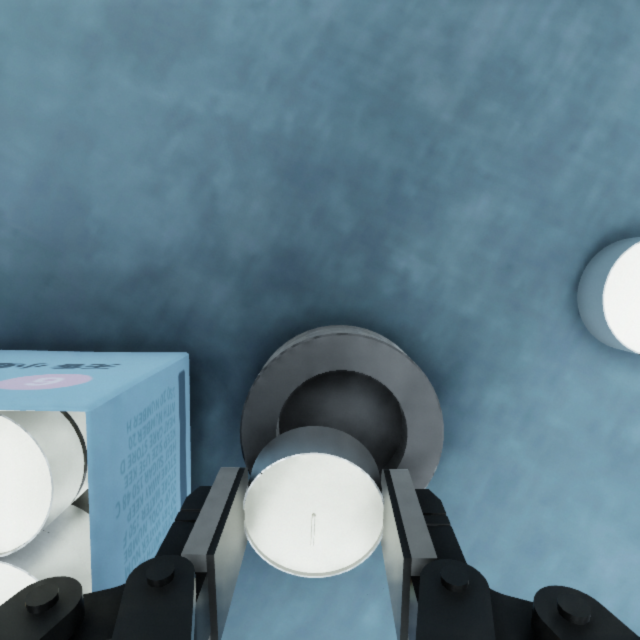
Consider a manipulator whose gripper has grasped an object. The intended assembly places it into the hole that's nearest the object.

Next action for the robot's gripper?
Tilt the object's rear end 9 degrees to the near side, pivoting on its leading end. Move the object 8.4 mm right and 12.5 mm to the near side. Then guide it straight in.
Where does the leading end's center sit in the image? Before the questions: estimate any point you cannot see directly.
[315, 484]
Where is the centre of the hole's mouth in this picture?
[341, 434]
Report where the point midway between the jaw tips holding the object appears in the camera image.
[313, 511]
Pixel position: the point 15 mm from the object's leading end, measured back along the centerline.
[313, 517]
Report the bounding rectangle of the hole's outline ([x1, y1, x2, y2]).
[276, 370, 407, 497]
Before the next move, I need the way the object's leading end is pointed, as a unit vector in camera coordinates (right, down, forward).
[0.02, -0.25, 0.97]
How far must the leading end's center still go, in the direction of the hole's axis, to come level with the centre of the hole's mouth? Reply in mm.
5.9 mm
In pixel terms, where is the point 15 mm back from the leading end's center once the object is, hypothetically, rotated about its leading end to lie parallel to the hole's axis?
[314, 509]
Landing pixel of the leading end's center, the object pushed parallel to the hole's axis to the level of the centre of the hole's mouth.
[315, 475]
